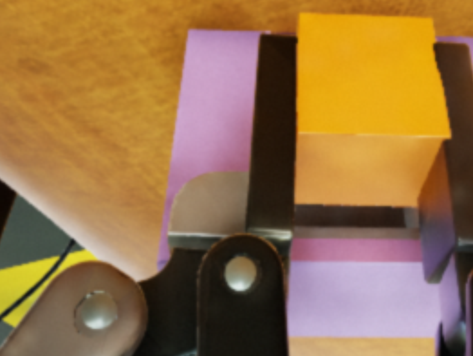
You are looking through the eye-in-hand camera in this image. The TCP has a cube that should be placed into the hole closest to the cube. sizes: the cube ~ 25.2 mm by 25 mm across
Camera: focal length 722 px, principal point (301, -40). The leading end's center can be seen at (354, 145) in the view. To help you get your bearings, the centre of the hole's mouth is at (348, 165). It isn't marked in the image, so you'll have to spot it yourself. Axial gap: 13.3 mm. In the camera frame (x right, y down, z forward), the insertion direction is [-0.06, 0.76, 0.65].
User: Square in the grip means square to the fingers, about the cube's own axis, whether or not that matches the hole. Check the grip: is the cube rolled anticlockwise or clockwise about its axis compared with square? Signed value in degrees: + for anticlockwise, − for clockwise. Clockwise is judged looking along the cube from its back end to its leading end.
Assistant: 1
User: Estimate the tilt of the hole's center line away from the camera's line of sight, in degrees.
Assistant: 34 deg
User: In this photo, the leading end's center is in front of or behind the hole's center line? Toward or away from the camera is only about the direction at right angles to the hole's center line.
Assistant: in front
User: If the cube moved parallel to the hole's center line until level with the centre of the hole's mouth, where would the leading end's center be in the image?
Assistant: (347, 182)
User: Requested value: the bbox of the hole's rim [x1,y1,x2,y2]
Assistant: [283, 111, 423, 228]
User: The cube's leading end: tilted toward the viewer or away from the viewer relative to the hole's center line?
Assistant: away
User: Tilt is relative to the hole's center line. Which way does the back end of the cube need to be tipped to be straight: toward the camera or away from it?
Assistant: The back end needs to be tipped away from the camera.
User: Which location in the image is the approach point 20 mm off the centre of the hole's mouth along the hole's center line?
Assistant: (359, 107)
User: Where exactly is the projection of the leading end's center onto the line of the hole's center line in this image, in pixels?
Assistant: (355, 128)
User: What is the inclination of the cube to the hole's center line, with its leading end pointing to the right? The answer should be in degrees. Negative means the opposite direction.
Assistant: -1
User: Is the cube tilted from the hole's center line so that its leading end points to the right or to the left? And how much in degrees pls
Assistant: left, 1 deg
